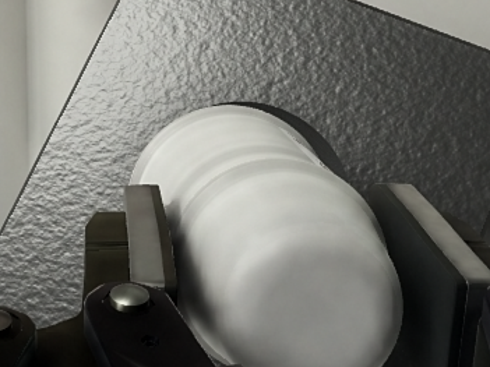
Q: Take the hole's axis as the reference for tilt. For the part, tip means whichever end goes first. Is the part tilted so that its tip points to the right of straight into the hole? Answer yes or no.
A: no
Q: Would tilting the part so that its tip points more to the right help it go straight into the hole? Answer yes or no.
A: yes
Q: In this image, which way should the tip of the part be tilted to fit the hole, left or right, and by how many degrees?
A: Right, 13 degrees
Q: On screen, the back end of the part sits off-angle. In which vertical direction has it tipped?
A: Down
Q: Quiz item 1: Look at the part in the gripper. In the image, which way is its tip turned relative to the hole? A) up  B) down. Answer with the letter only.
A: A
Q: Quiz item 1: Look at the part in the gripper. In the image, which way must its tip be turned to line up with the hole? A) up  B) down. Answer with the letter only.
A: B
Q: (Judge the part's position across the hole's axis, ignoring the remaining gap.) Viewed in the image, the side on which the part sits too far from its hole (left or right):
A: Left
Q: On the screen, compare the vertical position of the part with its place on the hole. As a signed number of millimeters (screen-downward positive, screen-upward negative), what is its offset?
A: +1 mm
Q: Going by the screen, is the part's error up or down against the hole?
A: The error is down on the screen.
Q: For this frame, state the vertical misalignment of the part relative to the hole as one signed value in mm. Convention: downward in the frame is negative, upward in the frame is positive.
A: -1 mm
